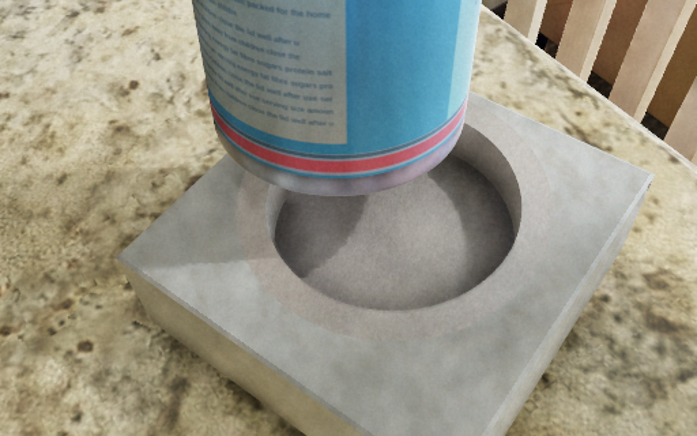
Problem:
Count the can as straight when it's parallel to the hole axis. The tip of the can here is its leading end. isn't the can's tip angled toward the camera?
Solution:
yes
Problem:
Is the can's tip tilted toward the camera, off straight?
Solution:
Yes.
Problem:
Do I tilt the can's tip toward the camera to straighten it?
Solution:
No.
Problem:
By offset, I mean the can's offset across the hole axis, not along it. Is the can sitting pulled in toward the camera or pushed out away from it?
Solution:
Pushed out away from the camera, 21 mm.
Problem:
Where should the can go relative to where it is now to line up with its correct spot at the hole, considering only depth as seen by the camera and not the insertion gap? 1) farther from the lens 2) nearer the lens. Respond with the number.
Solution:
2
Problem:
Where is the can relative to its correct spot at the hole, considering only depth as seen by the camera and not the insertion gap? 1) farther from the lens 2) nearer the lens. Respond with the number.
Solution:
1
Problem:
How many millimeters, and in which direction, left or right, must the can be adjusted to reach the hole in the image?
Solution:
14 mm, right
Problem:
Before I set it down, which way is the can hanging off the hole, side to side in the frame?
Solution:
Left
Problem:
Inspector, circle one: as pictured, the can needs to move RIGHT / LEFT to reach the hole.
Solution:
Right
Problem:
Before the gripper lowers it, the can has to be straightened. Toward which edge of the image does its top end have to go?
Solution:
Left
